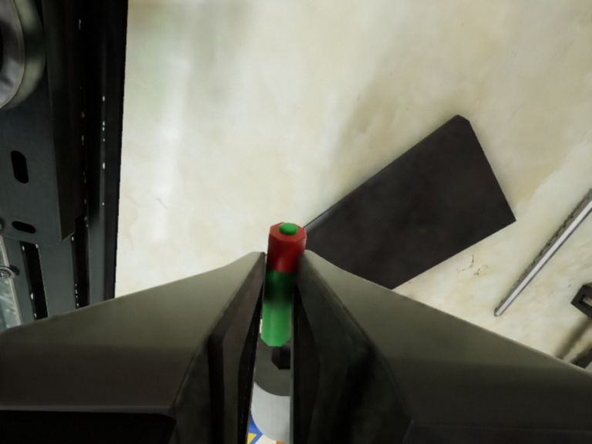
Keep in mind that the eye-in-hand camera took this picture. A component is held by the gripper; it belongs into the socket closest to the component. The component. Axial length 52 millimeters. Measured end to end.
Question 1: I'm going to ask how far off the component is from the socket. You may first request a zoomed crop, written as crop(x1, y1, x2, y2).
crop(170, 260, 340, 430)
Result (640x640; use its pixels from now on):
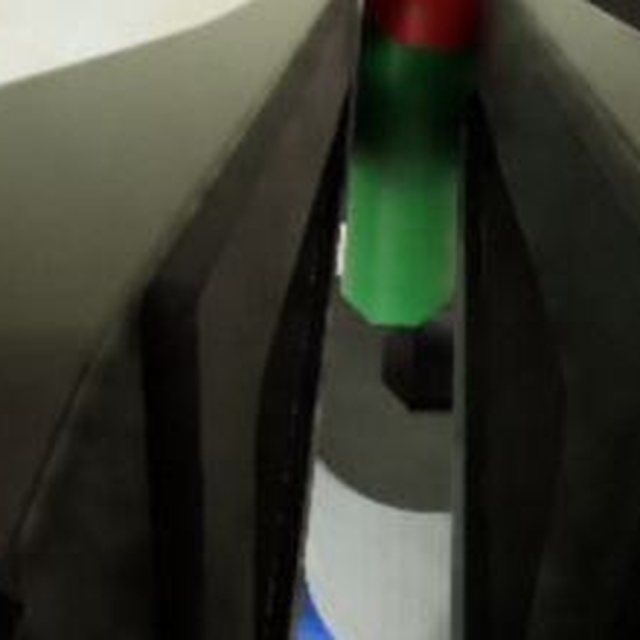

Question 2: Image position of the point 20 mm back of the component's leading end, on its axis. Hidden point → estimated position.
(412, 147)

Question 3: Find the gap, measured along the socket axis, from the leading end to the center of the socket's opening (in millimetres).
20

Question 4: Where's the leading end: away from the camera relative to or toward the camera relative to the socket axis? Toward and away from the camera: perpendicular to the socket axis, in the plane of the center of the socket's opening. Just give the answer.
Toward

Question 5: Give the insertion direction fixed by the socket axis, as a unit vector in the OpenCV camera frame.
[-0.04, 0.87, 0.50]

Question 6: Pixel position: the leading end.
(396, 279)

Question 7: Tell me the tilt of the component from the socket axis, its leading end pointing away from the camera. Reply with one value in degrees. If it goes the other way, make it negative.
-1

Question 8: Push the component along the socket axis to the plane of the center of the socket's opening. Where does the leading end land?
(396, 383)

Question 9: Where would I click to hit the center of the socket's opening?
(433, 359)
